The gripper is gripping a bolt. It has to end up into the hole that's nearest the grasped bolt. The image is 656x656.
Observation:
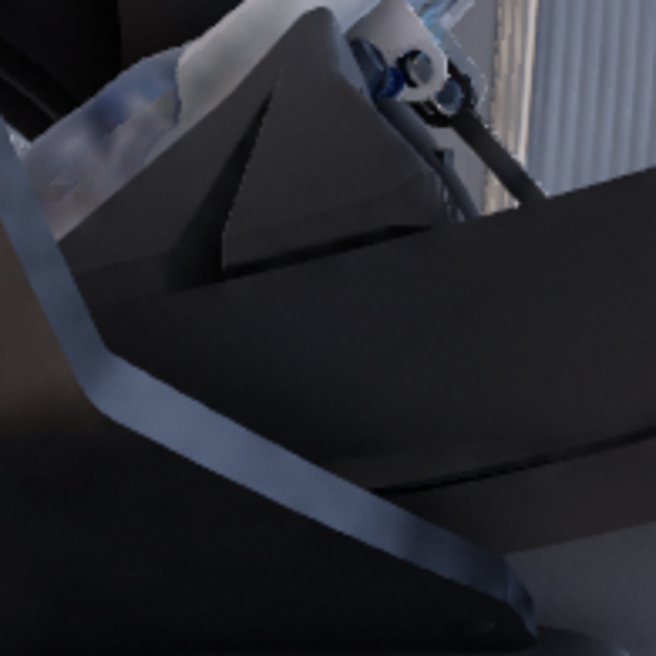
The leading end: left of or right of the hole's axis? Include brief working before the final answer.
Leading end at [389, 82], hole at [413, 68]
Gap along the axis ≈ 2.9 mm
Pushed straight in, it lands at [392, 82]
Its miss has a component of 21.1 px left
Scale that way ≈ 5.35 px/mm
Offset = 21.1 / 5.35 = 3.9 mm
=> Left
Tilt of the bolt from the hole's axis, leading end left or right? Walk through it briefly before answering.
Leading end at [389, 82]
10 mm back along its center line: [369, 77]
If it were straight, that would be at [380, 79]
The difference has a component of 10.3 px left
At about 5.7 px/mm, that's 10.3 / 5.7 = 1.8 mm
Its rear end leans asin(1.8 / 10) = 10° that way, so its leading end points right
=> Right
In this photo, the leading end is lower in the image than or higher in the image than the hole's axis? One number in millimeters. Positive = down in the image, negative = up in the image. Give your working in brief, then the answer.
Leading end at [389, 82], hole at [413, 68]
Gap along the axis ≈ 2.9 mm
Pushed straight in, it lands at [392, 82]
Its miss has a component of 13.6 px down in the image
Scale that way ≈ 5.42 px/mm
Offset = 13.6 / 5.42 = 2.5 mm
=> 2.5
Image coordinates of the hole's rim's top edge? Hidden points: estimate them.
[413, 49]
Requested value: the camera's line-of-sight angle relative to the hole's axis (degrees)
9
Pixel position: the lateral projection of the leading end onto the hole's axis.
[411, 67]
